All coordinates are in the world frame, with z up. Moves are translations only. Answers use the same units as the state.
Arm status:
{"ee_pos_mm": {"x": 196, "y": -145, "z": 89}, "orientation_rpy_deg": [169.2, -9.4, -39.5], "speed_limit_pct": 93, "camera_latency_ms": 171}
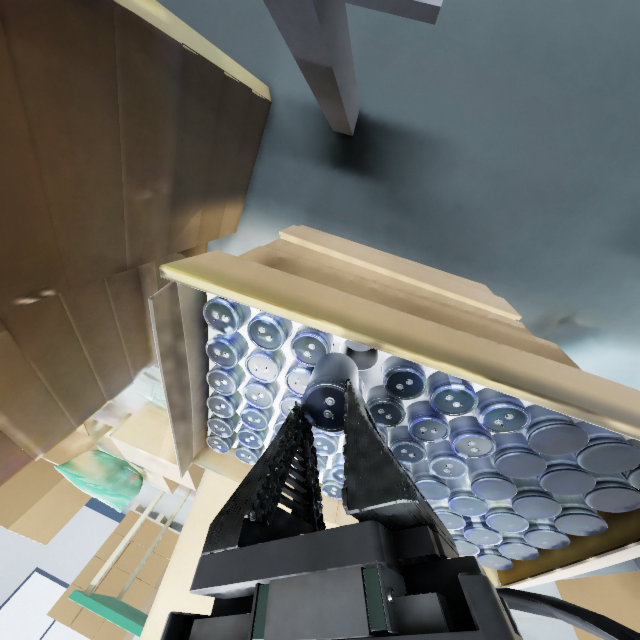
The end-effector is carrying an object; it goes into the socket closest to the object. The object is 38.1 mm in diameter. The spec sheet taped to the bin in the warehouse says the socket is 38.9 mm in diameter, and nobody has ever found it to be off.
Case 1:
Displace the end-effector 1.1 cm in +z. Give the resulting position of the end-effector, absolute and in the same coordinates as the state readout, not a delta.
{"x": 196, "y": -145, "z": 100}
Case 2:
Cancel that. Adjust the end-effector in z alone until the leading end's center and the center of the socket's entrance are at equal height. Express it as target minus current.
{"x": 0, "y": 0, "z": -31}
